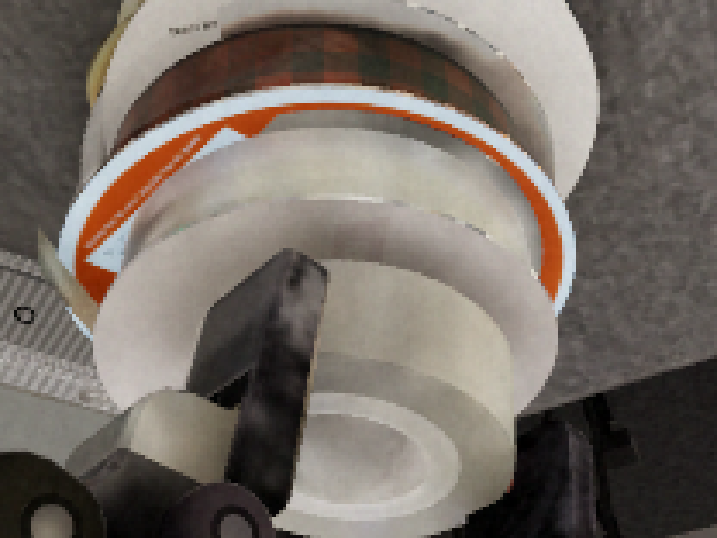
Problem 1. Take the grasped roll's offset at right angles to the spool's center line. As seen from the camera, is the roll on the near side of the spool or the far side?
near
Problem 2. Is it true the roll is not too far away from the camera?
Yes
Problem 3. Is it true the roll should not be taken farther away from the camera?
No
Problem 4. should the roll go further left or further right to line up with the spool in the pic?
further left
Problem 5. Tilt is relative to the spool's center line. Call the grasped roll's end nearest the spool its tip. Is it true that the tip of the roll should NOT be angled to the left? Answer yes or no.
no
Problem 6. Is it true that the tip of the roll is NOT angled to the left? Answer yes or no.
yes
